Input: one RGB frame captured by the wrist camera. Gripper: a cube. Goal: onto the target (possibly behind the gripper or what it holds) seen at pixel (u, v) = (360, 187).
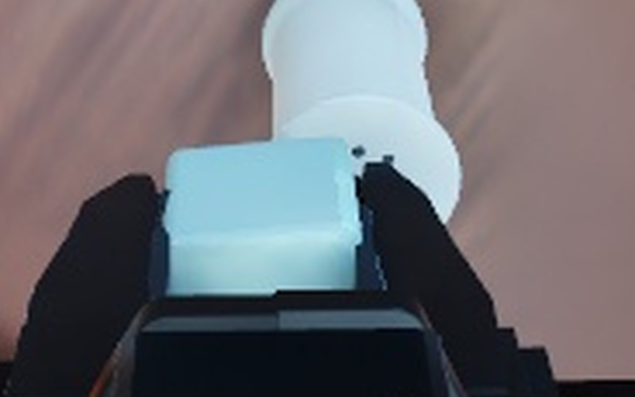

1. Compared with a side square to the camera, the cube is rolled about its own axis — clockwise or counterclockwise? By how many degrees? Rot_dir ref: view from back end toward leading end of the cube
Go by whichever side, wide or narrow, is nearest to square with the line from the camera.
counterclockwise, 4°
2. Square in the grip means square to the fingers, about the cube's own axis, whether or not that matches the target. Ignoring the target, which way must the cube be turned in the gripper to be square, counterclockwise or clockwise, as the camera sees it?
It must be turned clockwise in the gripper.
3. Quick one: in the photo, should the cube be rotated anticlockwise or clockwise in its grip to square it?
It should be rotated clockwise in its grip.
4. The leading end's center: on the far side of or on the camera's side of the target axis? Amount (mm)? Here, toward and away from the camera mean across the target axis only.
camera's side, 0.7 mm
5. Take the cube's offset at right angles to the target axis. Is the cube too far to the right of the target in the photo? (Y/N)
N
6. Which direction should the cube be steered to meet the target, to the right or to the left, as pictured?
It should be steered to the right.
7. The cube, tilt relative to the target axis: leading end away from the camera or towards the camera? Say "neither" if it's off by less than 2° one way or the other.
neither
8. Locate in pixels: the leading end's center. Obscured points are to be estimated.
(265, 213)
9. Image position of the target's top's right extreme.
(462, 181)
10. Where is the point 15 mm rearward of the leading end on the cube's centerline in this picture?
(267, 274)
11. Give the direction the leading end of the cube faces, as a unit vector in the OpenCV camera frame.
[-0.06, -0.49, 0.87]
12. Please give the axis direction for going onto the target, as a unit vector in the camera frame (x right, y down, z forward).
[-0.04, -0.50, 0.87]
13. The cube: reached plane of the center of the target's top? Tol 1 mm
no
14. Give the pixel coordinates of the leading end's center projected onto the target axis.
(363, 212)
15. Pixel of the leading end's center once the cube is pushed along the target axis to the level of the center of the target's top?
(265, 188)
